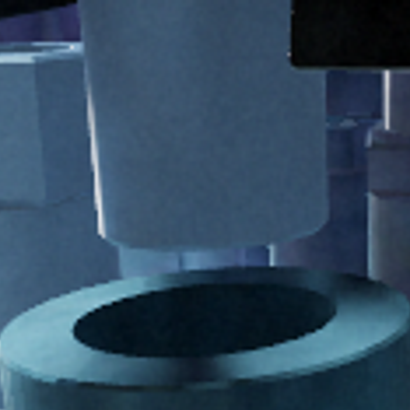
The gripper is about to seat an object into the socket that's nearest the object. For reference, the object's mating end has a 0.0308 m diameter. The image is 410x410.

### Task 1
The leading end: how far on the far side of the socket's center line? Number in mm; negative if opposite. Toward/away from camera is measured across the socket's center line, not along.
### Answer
14.4
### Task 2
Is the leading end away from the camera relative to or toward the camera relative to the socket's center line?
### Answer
Away
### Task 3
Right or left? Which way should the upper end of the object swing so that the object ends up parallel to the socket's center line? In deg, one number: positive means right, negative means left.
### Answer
-1
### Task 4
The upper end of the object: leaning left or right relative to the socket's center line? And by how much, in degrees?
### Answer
Right, 1°
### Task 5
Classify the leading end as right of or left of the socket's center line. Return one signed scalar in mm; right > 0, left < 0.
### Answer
2.2
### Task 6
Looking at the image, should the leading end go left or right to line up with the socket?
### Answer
Left
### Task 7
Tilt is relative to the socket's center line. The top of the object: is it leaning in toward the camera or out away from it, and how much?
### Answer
Out away from the camera, 2 degrees
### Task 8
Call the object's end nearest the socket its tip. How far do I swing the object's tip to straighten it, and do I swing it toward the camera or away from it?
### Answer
2°, away from the camera
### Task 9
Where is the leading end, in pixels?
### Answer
[214, 230]
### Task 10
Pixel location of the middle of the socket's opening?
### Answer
[204, 316]
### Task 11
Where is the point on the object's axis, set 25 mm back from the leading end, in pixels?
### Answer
[202, 32]
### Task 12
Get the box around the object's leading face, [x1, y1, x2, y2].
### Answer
[100, 212, 326, 252]
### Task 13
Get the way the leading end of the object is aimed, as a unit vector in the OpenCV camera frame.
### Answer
[0.06, 0.92, 0.39]
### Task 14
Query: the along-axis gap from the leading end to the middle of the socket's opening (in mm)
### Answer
7.9 mm
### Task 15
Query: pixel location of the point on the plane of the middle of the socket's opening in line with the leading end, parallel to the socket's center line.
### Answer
[218, 287]
